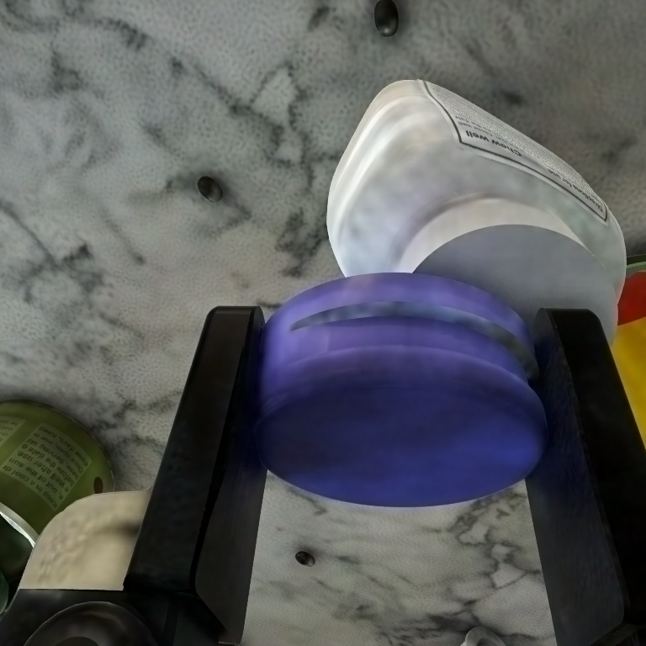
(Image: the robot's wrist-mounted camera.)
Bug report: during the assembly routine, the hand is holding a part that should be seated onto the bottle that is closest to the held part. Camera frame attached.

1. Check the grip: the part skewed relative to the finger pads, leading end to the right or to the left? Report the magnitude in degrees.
0°
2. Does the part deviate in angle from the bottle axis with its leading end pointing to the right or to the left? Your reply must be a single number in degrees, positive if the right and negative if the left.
+3
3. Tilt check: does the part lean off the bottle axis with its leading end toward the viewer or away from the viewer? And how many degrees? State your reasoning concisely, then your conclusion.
If it were straight, the part would be seen about 31° from end-on
It's seen about 57° from end-on
Its back end leans 57 - 31 = 26° away from the viewer, so its leading end points toward the viewer
So: toward, 26°
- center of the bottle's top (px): (501, 330)
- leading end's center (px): (392, 362)
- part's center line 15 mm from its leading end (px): (393, 458)
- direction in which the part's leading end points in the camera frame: [0.07, -0.80, 0.60]
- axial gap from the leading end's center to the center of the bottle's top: 11.6 mm
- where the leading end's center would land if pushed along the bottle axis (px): (393, 326)
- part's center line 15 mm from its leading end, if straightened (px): (390, 424)
